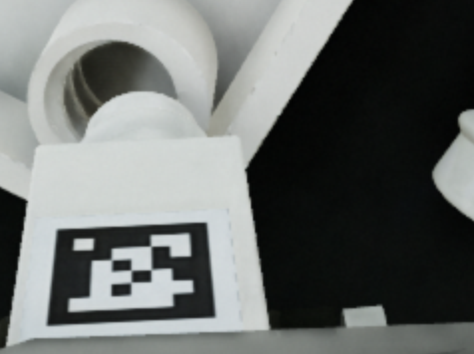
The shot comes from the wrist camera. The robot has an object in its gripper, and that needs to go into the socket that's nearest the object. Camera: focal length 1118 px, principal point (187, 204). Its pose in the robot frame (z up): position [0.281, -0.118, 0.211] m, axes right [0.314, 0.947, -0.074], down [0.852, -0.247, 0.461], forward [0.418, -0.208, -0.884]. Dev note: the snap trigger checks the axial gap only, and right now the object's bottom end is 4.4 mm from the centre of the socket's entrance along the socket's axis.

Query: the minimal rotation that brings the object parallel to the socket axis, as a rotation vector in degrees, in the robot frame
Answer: [4, -8, 0]
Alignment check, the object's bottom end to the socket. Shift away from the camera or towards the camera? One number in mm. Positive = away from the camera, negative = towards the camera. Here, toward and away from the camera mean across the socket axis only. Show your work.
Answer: Leading end at (142, 139), socket at (113, 104)
Gap along the axis ≈ 4.4 mm
Pushed straight in, it lands at (145, 129)
Its miss has a component of 14.7 px away from the camera
Scale that way ≈ 5.2 px/mm
Offset = 14.7 / 5.2 = 2.8 mm
=> -2.8
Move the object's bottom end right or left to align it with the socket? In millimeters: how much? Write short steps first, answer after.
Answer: Leading end at (142, 139), socket at (113, 104)
Gap along the axis ≈ 4.4 mm
Pushed straight in, it lands at (145, 129)
Its miss has a component of 38.4 px right
Scale that way ≈ 5.71 px/mm
Offset = 38.4 / 5.71 = 6.7 mm
=> Left, 6.7 mm
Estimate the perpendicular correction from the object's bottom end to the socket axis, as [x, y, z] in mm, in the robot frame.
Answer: [-6.2, -3.8, 0.0]
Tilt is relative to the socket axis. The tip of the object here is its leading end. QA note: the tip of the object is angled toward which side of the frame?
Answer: Left
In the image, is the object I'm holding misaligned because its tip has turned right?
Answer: No
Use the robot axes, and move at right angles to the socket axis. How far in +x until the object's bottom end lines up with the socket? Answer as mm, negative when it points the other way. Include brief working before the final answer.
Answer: Move right ≈ -6.7 mm, along [0.58, 0.82, 0.00]
Move away from the camera ≈ -2.8 mm, along [0.82, -0.58, 0.00]
x: -6.7 × 0.58 + -2.8 × 0.82 = -6.2 mm
=> -6.2
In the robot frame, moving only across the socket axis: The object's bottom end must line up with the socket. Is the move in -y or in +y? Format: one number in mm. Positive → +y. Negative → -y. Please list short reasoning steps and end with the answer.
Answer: Move right ≈ -6.7 mm, along [0.58, 0.82, 0.00]
Move away from the camera ≈ -2.8 mm, along [0.82, -0.58, 0.00]
y: -6.7 × 0.82 + -2.8 × -0.58 = -3.9 mm
=> -3.9
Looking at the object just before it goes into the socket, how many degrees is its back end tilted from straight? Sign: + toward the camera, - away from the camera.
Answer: -4°
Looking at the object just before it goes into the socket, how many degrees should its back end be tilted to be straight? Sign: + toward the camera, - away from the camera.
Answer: +4°
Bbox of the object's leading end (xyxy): [84, 88, 200, 188]
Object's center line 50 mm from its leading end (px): (144, 325)
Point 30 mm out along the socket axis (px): (87, 179)
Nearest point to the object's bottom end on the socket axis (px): (109, 114)
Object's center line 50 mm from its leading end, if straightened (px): (102, 293)
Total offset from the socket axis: 7.3 mm
